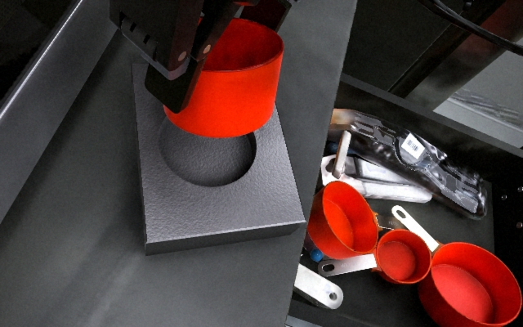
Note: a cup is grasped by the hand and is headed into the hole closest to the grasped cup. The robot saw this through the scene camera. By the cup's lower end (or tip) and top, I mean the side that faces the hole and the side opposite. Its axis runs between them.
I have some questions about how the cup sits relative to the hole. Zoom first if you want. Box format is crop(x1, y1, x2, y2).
crop(80, 10, 290, 220)
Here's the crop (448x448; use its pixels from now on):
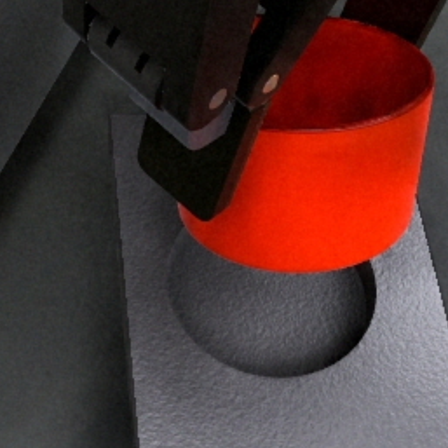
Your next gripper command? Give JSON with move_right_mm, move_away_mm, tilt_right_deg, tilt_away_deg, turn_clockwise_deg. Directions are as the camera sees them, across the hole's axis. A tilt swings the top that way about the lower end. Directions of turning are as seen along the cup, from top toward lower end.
{"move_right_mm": 0.0, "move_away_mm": -0.6, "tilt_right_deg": 15, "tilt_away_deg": -21, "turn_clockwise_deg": 0}
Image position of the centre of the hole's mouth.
(274, 280)
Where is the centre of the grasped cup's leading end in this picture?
(297, 207)
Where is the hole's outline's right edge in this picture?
(374, 311)
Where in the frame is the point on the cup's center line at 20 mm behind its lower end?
(297, 139)
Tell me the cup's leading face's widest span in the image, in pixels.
229
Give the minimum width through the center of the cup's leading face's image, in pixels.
125
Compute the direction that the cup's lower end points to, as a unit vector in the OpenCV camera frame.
[-0.07, 0.75, 0.66]
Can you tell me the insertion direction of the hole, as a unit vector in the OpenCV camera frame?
[-0.27, 0.43, 0.86]
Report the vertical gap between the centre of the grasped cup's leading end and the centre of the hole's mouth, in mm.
39.0
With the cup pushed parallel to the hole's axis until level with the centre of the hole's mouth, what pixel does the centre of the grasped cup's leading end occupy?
(275, 278)
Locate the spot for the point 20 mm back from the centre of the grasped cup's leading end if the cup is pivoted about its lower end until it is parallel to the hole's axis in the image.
(311, 162)
